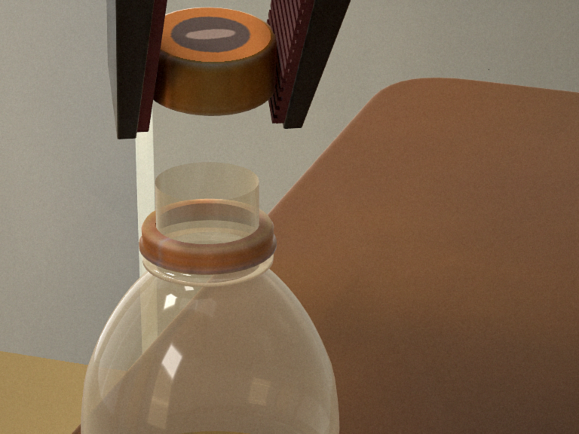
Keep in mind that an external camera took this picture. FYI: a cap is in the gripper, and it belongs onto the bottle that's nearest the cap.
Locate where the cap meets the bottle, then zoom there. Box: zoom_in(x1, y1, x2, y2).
zoom_in(90, 0, 410, 320)
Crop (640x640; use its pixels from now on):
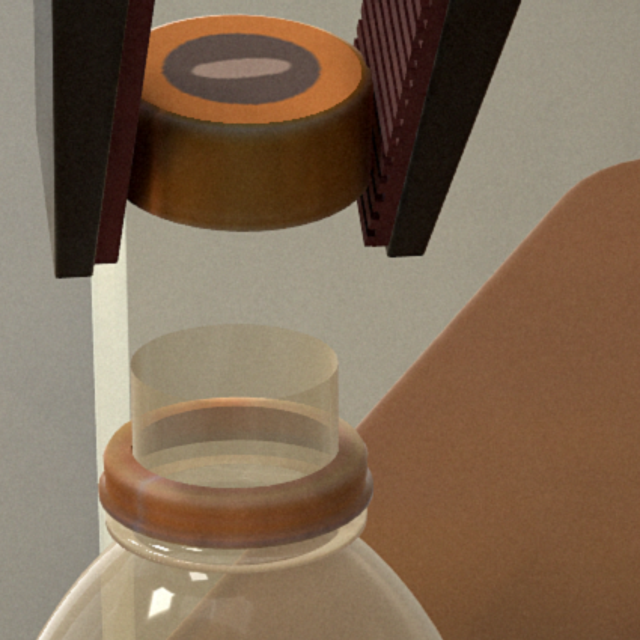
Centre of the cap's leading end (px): (239, 168)
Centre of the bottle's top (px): (235, 445)
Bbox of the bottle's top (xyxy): [103, 395, 366, 499]
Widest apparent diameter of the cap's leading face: 265 px
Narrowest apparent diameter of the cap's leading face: 124 px
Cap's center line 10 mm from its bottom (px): (241, 95)
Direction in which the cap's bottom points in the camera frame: [-0.04, 0.85, 0.52]
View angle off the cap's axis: 62 deg
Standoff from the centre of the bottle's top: 38 mm
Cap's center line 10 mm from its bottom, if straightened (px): (238, 90)
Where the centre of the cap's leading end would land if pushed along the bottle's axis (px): (242, 451)
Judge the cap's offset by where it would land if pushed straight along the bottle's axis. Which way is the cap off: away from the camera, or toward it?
toward
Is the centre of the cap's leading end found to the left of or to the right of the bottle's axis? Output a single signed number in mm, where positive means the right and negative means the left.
1
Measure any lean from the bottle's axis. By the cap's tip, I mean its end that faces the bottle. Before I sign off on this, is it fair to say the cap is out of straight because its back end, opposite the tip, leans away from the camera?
No
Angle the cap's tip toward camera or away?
toward
